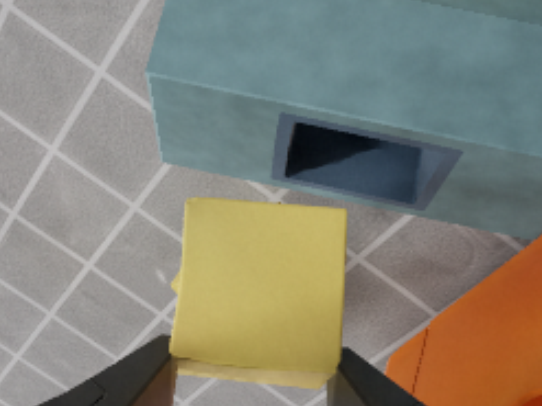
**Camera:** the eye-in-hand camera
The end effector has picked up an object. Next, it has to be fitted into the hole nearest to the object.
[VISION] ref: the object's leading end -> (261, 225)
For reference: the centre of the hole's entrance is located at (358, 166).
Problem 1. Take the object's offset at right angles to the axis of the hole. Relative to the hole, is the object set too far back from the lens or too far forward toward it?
Too far forward toward the lens, 11.1 mm.

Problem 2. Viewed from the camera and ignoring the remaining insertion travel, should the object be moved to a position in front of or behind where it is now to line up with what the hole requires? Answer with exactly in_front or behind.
behind

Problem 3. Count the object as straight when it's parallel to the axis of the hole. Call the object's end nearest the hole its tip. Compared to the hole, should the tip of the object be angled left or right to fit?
Right.

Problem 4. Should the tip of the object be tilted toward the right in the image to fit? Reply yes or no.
yes

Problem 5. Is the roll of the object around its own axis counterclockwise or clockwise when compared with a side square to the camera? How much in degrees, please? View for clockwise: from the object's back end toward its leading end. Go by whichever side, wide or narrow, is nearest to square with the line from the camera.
3 degrees clockwise

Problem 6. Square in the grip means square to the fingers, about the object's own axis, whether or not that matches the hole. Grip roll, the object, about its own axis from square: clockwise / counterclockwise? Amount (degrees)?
2 degrees clockwise

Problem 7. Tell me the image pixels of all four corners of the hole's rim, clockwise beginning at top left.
(293, 121), (446, 153), (413, 204), (282, 176)

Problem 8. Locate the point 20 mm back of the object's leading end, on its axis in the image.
(256, 310)

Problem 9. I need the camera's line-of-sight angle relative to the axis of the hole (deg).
67

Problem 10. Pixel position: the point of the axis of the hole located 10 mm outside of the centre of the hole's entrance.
(351, 202)

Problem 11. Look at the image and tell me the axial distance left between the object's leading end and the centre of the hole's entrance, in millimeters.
24.2

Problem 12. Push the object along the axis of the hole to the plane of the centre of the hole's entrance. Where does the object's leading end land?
(282, 132)

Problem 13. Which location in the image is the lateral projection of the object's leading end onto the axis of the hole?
(341, 256)
